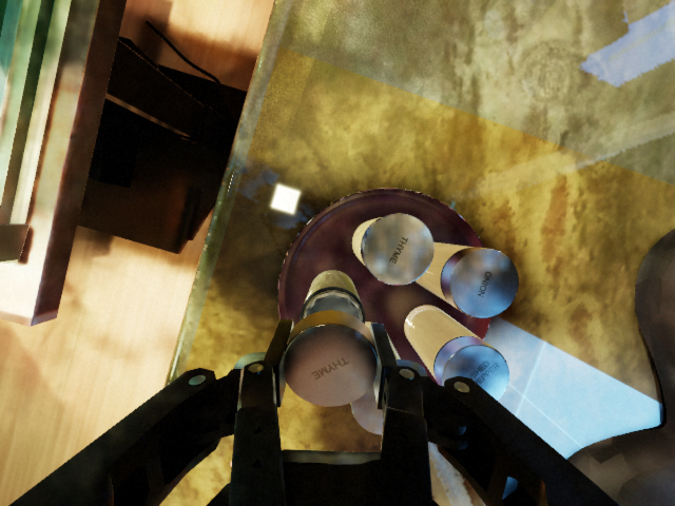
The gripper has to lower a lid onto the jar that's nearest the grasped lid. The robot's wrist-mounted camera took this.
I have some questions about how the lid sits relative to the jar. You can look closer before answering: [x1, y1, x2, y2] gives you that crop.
[250, 290, 420, 460]
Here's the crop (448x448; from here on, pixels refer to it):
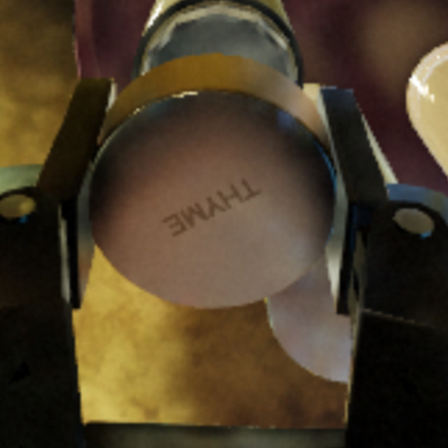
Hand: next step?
Swing the lid's back end 9° toward the camera, pivoting on its leading end. Move the lid 1.0 mm right. Then slide it straight on.
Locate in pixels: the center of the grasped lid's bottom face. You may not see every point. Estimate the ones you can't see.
[213, 159]
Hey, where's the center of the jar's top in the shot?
[218, 92]
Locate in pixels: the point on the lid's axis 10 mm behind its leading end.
[211, 193]
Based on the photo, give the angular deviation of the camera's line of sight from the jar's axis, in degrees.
20
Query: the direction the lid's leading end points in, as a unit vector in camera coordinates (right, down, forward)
[0.01, -0.24, 0.97]
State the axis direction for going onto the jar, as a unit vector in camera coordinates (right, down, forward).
[-0.02, -0.08, 1.00]
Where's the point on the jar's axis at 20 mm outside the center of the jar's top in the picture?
[218, 126]
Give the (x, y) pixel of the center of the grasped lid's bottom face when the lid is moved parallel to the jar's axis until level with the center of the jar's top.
[214, 92]
